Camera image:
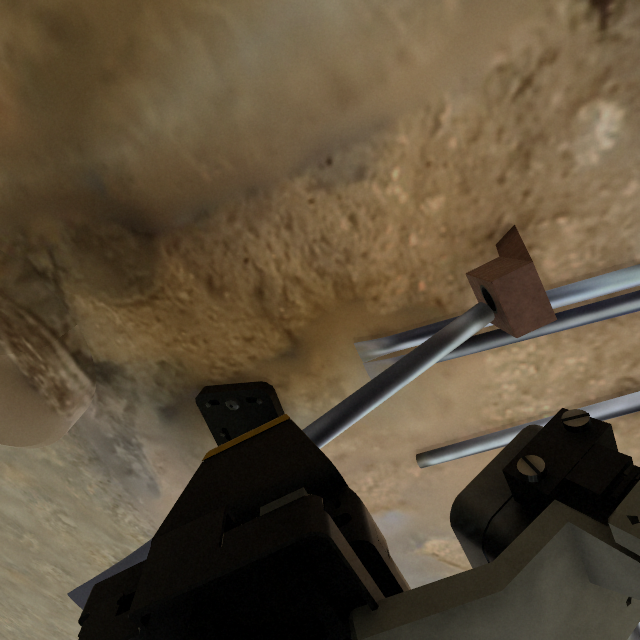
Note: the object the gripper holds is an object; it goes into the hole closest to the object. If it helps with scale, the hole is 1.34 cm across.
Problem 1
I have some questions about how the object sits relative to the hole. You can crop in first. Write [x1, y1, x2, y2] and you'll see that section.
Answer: [420, 260, 540, 380]
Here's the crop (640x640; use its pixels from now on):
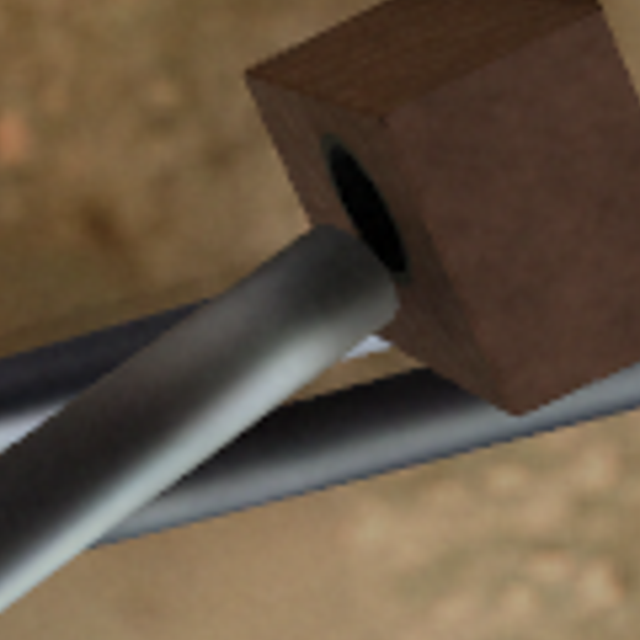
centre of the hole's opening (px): (366, 209)
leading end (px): (349, 275)
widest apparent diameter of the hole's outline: 145 px
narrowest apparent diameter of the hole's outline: 36 px
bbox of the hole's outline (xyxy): [328, 145, 404, 273]
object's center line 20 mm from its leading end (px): (190, 391)
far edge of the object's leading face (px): (321, 291)
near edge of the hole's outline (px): (382, 200)
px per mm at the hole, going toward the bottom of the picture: 10.8
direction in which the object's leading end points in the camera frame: [0.81, -0.54, 0.22]
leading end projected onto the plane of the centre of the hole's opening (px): (391, 254)

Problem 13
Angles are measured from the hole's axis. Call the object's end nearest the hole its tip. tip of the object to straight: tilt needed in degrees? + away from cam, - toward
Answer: -19°

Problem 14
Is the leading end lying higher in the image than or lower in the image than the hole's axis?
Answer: lower

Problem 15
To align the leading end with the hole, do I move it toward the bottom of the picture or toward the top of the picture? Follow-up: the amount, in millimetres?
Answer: 4.8 mm up

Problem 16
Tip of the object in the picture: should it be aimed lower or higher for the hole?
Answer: lower

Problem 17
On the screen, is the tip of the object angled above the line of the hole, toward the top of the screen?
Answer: Yes
